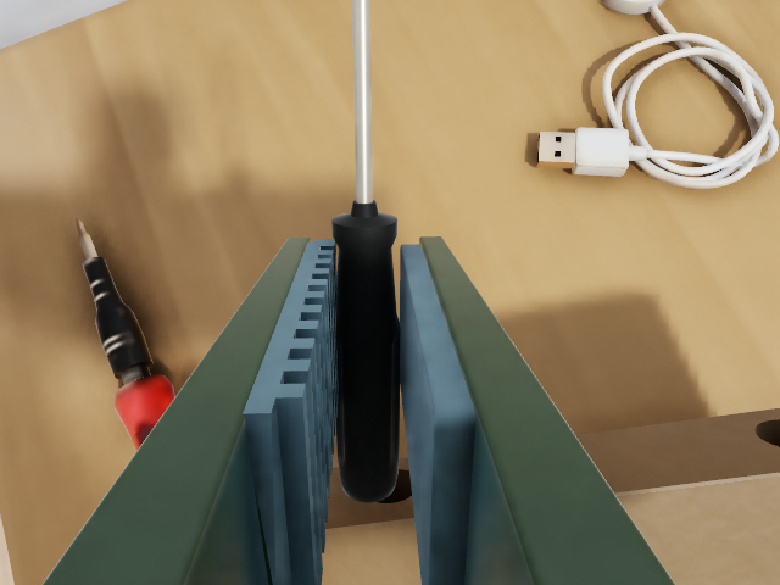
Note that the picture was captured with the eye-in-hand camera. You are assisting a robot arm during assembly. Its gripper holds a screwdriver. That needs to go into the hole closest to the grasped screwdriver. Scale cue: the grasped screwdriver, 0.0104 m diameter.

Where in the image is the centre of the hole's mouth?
(392, 485)
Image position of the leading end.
(368, 487)
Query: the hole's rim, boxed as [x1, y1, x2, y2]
[365, 469, 420, 503]
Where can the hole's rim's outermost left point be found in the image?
(365, 491)
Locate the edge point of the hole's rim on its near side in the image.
(396, 502)
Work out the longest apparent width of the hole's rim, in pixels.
56 px
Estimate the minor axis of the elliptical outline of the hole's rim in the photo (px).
32 px
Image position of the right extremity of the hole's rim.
(420, 479)
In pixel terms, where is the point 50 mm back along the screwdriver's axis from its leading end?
(364, 201)
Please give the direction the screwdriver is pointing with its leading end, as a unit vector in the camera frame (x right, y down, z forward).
[0.00, 0.93, 0.38]
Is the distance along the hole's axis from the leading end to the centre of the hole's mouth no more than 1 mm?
no
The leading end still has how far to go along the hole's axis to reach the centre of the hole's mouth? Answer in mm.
7.3 mm
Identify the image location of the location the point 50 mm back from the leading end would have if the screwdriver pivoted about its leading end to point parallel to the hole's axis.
(311, 199)
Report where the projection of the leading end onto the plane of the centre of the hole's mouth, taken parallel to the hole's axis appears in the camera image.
(376, 524)
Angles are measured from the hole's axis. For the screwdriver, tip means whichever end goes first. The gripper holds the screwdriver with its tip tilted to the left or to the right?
The tip is tilted to the left.
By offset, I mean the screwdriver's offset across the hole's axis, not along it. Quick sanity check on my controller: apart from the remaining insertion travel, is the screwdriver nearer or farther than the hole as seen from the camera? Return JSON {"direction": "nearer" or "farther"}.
{"direction": "nearer"}
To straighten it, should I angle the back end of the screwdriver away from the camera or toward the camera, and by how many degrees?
Away from the camera, 10 degrees
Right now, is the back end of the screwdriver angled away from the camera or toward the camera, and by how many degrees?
Toward the camera, 10 degrees
